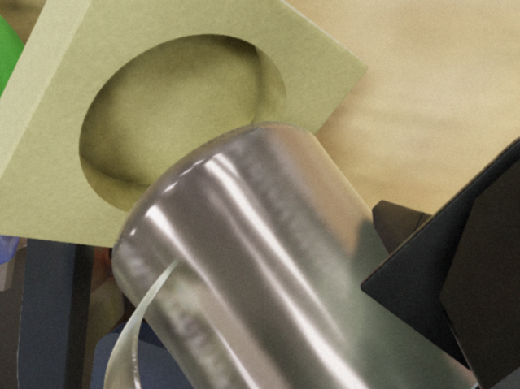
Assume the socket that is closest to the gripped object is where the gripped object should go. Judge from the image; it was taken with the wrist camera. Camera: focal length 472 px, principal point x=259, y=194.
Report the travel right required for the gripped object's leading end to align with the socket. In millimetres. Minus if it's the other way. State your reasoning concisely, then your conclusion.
Leading end at x=212, y=201, socket at x=192, y=137
Gap along the axis ≈ 31.2 mm
Pushed straight in, it lands at x=179, y=145
Its miss has a component of 15.4 px left
Scale that way ≈ 2.72 px/mm
Offset = 15.4 / 2.72 = 5.7 mm
=> 5.7
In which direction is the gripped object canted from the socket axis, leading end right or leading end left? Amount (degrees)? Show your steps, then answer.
Leading end at x=212, y=201
50 mm back along its center line: x=308, y=325
If it were straight, that would be at x=287, y=326
The difference has a component of 18.5 px right
At about 3.64 px/mm, that's 18.5 / 3.64 = 5.1 mm
Its rear end leans asin(5.1 / 50) = 6° that way, so its leading end points left
=> 6° left
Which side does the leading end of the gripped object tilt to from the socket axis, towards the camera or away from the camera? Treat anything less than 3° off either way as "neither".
Towards
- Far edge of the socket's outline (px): x=227, y=196
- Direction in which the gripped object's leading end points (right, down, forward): [-0.59, -0.71, 0.39]
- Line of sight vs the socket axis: 43°
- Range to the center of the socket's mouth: 17.7 cm
